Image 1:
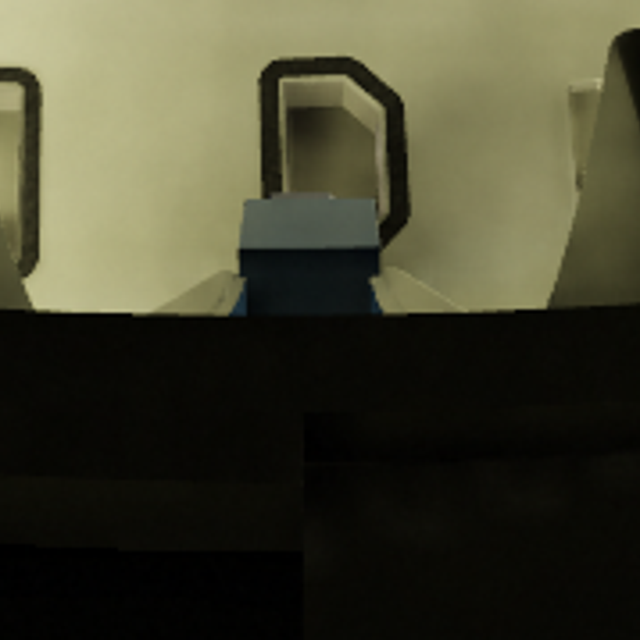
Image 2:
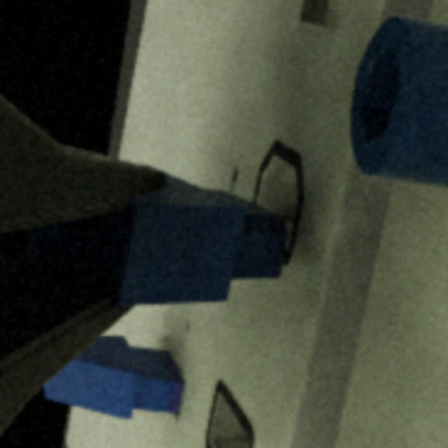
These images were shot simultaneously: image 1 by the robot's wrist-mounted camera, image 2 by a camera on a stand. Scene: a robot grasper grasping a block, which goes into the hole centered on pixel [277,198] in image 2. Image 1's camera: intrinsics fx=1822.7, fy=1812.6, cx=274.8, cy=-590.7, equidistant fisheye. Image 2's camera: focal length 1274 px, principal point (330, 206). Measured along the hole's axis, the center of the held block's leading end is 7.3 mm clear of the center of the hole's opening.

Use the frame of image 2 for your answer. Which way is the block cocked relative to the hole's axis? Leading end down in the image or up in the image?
up
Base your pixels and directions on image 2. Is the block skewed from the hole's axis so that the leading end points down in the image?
no
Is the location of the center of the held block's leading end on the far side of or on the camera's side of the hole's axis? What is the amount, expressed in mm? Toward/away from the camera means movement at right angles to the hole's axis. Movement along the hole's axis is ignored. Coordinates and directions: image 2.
12.1 mm to the camera's side
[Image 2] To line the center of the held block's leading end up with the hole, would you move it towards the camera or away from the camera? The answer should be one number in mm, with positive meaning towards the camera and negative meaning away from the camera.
-12.1
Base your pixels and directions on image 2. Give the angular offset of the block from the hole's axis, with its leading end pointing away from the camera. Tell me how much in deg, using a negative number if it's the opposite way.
26
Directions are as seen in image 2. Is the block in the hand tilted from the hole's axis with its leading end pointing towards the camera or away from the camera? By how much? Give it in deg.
26 degrees away
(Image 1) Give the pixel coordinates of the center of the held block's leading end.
(311, 269)
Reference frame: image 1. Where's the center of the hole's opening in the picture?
(334, 163)
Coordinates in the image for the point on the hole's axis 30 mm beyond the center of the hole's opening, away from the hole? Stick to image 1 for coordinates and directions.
(337, 95)
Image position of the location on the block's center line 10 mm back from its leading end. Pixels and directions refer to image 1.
(310, 300)
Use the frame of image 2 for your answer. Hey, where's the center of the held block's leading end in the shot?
(245, 230)
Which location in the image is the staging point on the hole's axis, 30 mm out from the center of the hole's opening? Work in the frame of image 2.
(69, 166)
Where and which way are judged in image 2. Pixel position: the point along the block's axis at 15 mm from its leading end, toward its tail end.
(155, 230)
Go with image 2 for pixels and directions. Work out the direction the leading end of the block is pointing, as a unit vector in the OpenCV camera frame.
[0.71, 0.02, 0.71]
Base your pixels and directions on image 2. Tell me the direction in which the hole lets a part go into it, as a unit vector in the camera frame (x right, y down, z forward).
[0.93, 0.14, 0.33]
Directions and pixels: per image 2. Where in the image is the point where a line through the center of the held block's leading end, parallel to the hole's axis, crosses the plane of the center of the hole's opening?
(297, 238)
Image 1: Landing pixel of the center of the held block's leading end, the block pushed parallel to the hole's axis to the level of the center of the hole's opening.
(311, 280)
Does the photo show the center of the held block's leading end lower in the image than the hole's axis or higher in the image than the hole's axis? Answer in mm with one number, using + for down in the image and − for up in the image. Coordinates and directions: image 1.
12.9
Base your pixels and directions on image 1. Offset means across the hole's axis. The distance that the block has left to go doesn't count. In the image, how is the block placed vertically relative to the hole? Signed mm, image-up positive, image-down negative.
-12.9 mm
